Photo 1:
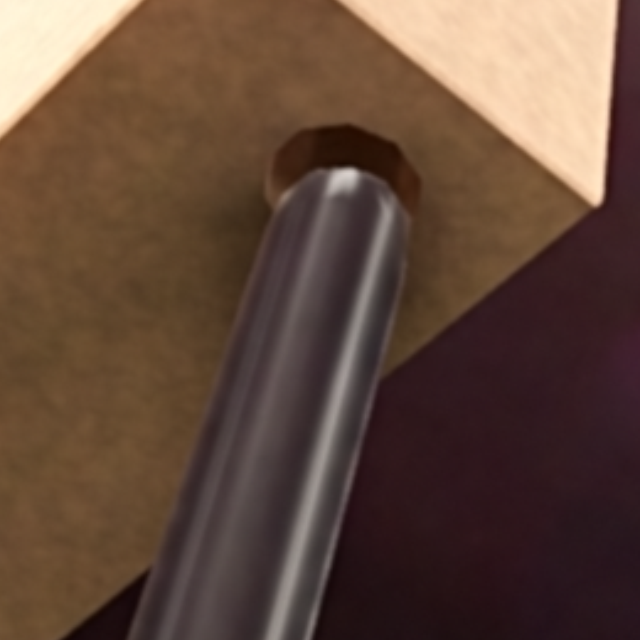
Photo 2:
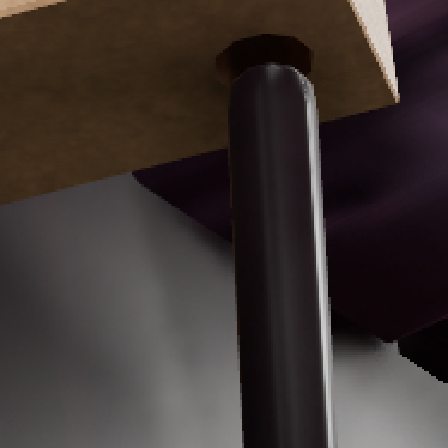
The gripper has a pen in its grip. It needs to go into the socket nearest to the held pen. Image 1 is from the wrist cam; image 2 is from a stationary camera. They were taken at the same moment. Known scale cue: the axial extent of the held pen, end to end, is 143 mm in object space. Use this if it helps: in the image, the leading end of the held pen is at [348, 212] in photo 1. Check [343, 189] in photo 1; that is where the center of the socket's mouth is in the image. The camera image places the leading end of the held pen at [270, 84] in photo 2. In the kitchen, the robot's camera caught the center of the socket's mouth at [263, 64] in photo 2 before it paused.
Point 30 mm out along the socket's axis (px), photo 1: [272, 522]
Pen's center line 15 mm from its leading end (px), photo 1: [299, 373]
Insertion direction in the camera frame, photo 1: [0.11, -0.54, 0.84]
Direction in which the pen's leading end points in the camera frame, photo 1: [0.17, -0.56, 0.81]
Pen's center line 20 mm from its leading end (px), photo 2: [279, 254]
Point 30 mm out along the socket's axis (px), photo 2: [299, 321]
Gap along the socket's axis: 2 mm
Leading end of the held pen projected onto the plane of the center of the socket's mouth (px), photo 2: [267, 66]
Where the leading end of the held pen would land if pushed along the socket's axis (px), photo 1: [352, 191]
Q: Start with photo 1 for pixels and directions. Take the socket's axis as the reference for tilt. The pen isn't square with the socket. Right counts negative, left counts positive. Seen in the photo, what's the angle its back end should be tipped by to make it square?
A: -3°
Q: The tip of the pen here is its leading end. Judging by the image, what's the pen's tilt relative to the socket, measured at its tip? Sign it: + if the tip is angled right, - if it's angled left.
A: 3°
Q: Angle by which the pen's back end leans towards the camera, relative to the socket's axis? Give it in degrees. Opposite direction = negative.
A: -2
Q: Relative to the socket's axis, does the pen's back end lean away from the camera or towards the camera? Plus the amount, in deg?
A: 2 degrees away
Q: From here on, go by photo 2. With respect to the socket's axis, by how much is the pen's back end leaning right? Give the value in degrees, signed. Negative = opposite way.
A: -4
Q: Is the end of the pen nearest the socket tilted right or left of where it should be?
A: right
